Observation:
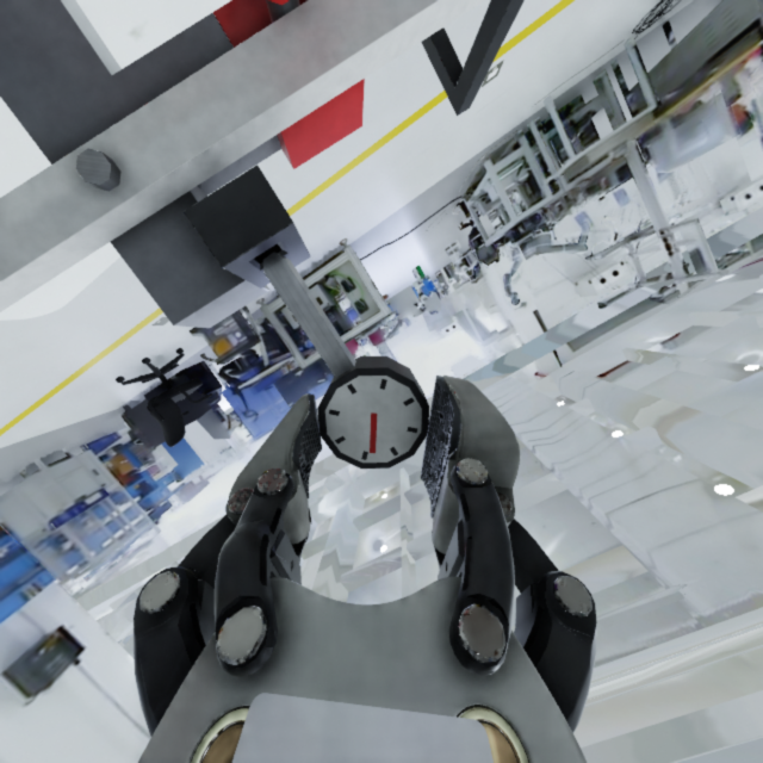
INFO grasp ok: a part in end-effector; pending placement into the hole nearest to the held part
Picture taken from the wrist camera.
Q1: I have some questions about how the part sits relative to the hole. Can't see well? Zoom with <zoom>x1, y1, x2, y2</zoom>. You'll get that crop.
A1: <zoom>200, 210, 330, 340</zoom>
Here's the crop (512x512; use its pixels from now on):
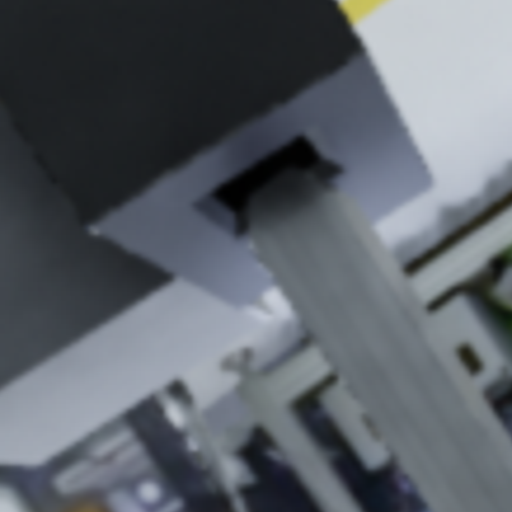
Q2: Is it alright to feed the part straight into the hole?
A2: Not yet. Swing the part's rear end 5 degrees nearer to the camera, pivoting on its leading end. Roll it 9 degrees clockwise, as seen from its rear end. Move the part 4 mm further from the camera. Then slide it straight in.
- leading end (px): (277, 182)
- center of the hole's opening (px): (273, 185)
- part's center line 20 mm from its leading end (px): (405, 373)
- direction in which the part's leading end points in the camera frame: [-0.52, -0.81, -0.26]
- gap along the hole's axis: 1 mm
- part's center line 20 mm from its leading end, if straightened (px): (402, 372)
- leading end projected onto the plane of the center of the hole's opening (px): (269, 170)
